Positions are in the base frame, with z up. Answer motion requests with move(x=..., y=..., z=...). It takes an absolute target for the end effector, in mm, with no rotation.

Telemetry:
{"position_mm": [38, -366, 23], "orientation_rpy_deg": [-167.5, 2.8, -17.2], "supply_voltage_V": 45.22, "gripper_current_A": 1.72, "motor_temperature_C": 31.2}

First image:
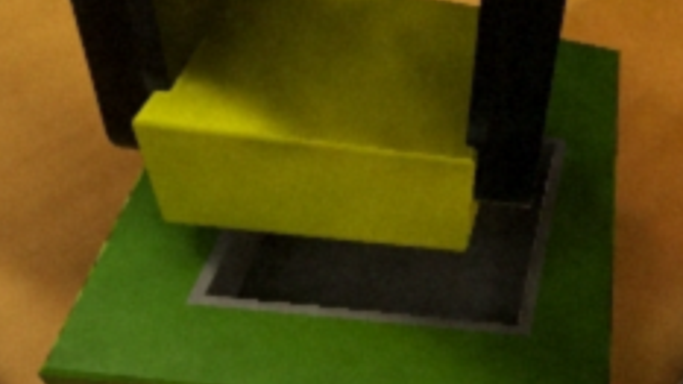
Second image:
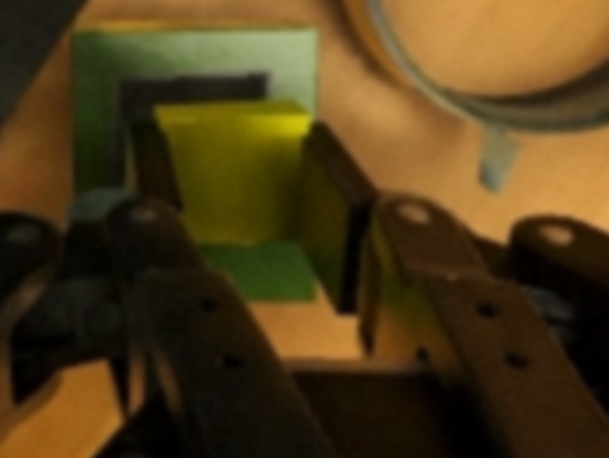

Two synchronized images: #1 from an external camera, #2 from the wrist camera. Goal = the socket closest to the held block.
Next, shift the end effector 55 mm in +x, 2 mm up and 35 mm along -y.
move(x=93, y=-401, z=25)
